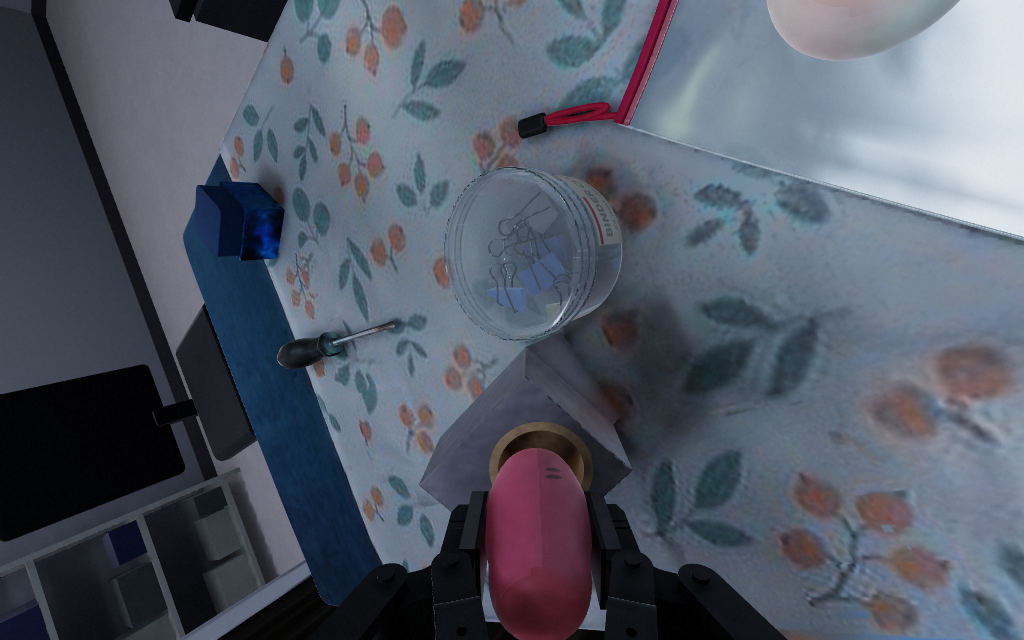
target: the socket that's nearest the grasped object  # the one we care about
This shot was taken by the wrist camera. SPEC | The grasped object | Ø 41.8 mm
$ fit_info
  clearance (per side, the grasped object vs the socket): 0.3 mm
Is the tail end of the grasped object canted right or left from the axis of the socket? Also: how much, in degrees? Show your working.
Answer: Leading end at (535, 481)
50 mm back along its center line: (539, 562)
If it were straight, that would be at (537, 561)
The difference has a component of 2.1 px right
At about 2.91 px/mm, that's 2.1 / 2.91 = 0.7 mm
Its tail end leans asin(0.7 / 50) = 1° that way, so its leading end points left
Answer: 1° right
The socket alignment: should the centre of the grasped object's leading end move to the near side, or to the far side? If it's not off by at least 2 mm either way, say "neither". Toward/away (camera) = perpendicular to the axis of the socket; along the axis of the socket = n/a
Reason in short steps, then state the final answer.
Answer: Leading end at (535, 481), socket at (540, 470)
Gap along the axis ≈ 16.3 mm
Pushed straight in, it lands at (535, 462)
Its miss has a component of 7.8 px to the near side
Scale that way ≈ 1.86 px/mm
Offset = 7.8 / 1.86 = 4.2 mm
Answer: far side
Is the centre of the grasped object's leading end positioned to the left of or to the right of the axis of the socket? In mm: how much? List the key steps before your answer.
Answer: Leading end at (535, 481), socket at (540, 470)
Gap along the axis ≈ 16.3 mm
Pushed straight in, it lands at (535, 462)
Its miss has a component of 5.5 px left
Scale that way ≈ 2.03 px/mm
Offset = 5.5 / 2.03 = 2.7 mm
Answer: 2.7 mm left
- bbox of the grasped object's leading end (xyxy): [498, 447, 572, 513]
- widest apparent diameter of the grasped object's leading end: 74 px
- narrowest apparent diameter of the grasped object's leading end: 67 px
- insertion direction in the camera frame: [0.04, -0.19, 0.98]
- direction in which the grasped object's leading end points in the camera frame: [0.03, -0.20, 0.98]
